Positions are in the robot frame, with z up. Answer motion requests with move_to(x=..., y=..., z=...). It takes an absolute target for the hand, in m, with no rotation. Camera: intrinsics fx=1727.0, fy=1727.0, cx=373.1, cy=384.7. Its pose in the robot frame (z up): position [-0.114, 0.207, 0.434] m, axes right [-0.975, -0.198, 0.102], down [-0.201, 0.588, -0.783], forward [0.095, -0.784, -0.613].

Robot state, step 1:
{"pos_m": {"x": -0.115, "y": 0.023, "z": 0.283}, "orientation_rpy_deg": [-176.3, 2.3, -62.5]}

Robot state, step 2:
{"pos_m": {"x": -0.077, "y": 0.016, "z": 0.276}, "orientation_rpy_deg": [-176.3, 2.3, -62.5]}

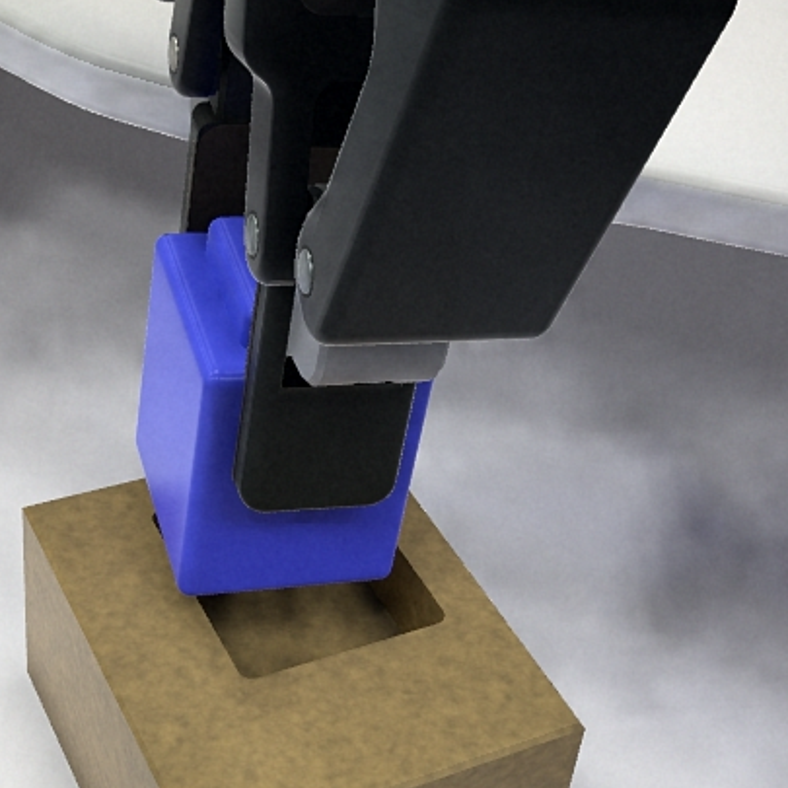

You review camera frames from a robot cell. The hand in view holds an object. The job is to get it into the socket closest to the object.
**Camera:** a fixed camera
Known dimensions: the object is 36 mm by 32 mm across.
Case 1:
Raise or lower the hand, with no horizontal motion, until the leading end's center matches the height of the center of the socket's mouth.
move_to(x=-0.077, y=0.016, z=0.273)
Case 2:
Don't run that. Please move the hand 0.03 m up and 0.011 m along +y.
move_to(x=-0.077, y=0.027, z=0.306)
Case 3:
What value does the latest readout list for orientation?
[-176.3, 2.3, -62.5]
